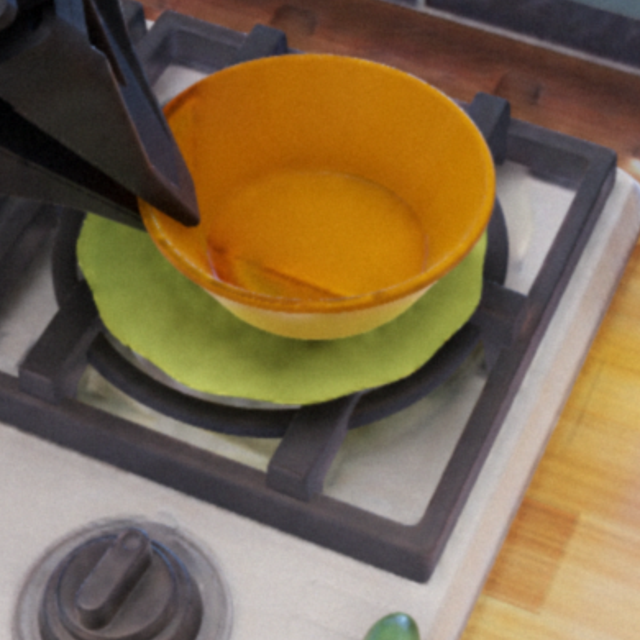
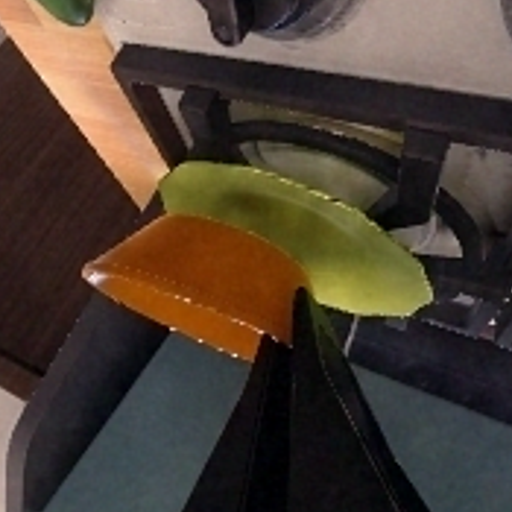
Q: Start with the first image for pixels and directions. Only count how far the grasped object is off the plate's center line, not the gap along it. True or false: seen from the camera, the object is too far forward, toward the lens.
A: True
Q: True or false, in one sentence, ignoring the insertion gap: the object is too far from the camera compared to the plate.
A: False, it is not too far from the camera.
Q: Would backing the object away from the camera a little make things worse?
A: No
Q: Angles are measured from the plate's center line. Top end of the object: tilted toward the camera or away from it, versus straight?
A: Away
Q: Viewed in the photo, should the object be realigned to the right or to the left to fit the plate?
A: Left
